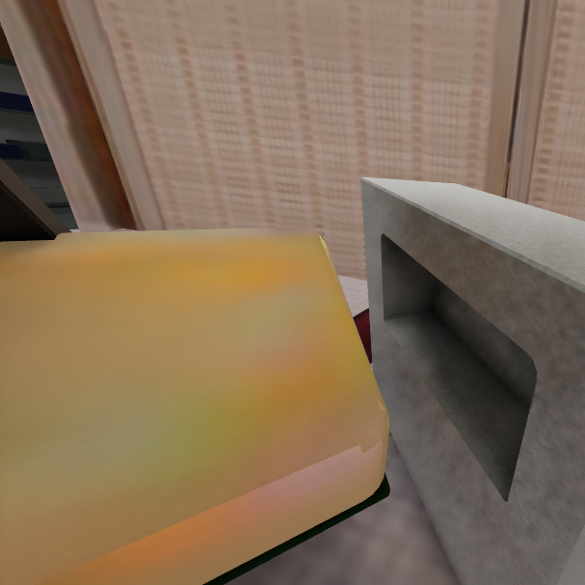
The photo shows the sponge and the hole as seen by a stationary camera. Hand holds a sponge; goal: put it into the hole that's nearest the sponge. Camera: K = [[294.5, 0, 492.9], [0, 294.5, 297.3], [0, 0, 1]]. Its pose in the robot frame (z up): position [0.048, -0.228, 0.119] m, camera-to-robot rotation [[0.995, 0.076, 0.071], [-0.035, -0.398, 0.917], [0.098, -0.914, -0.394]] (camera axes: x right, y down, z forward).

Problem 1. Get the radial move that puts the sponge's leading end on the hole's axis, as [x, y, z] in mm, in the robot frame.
[7.3, -10.8, 4.9]
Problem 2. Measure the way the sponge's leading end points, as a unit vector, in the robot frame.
[0.84, 0.55, 0.01]
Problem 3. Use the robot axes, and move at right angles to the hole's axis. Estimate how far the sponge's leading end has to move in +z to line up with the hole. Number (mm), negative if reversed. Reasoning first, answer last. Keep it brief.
Move down in the image ≈ 2.8 mm, along [0.30, -0.44, -0.85]
Move away from the camera ≈ -13.6 mm, along [-0.47, 0.70, -0.53]
z: 2.8 × -0.85 + -13.6 × -0.53 = 4.8 mm
Answer: 4.8
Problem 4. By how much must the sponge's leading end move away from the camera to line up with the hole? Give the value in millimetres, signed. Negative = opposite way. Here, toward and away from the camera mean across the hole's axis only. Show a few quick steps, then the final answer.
Leading end at (350, 340), hole at (427, 333)
Gap along the axis ≈ 16.7 mm
Pushed straight in, it lands at (409, 327)
Its miss has a component of 16.4 px away from the camera
Scale that way ≈ 1.2 px/mm
Offset = 16.4 / 1.2 = 13.7 mm
Answer: -13.7
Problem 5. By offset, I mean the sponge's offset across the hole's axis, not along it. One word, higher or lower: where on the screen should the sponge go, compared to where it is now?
lower
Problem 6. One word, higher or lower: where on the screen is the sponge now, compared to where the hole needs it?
higher
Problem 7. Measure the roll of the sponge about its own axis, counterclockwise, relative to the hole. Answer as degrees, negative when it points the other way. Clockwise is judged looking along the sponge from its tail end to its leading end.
-16
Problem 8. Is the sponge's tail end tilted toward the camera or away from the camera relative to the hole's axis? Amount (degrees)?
Away, 1°
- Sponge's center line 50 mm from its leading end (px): (49, 409)
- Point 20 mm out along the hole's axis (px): (346, 353)
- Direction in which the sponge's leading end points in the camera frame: [0.81, -0.16, 0.56]
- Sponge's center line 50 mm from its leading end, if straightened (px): (46, 408)
